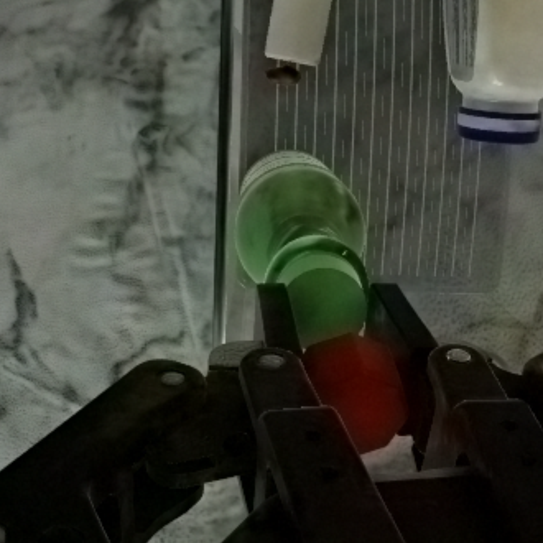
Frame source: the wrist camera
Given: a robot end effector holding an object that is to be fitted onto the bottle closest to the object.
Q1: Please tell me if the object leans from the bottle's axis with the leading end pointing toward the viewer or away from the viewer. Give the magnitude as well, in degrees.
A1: Toward, 14°
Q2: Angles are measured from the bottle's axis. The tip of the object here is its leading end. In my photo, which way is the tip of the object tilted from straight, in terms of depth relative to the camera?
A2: Toward the camera
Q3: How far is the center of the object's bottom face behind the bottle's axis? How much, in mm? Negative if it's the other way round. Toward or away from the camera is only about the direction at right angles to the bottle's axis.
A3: 9.2
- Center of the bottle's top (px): [323, 311]
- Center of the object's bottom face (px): [343, 379]
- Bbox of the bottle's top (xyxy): [278, 267, 367, 353]
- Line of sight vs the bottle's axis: 20°
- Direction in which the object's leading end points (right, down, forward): [-0.02, -0.39, 0.92]
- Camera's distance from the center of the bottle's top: 16.5 cm
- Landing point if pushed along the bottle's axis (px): [333, 344]
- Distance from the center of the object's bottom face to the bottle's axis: 9.2 mm
